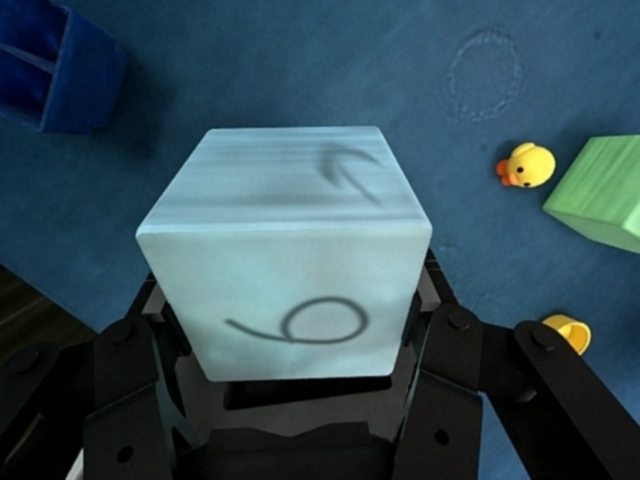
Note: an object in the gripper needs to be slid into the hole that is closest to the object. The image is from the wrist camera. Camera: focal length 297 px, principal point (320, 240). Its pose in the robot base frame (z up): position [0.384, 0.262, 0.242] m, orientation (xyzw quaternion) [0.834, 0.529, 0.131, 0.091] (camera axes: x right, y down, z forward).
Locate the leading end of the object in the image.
(301, 305)
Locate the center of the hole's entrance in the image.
(302, 318)
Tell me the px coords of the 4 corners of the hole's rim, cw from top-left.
(232, 265), (358, 254), (393, 388), (222, 411)
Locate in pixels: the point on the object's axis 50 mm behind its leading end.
(297, 216)
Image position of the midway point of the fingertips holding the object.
(297, 249)
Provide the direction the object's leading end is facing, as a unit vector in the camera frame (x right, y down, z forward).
[-0.01, 0.78, 0.63]
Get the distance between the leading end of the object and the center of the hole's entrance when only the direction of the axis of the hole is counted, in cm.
1.3 cm
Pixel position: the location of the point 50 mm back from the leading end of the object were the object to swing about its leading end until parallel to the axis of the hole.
(298, 235)
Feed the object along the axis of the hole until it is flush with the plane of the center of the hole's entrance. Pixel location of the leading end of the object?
(301, 318)
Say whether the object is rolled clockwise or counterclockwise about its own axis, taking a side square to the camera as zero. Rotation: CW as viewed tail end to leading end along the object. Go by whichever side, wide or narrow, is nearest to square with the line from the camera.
Clockwise
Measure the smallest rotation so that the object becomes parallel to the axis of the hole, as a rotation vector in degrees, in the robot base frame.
[4, 10, 0]
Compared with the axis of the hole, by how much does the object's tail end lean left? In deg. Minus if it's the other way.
0
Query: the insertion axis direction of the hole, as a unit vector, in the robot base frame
[0.78, -0.31, -0.54]
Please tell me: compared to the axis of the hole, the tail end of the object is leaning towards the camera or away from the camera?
Away
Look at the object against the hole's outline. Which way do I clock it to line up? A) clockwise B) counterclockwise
B
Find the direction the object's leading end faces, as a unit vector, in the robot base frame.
[0.86, -0.35, -0.37]
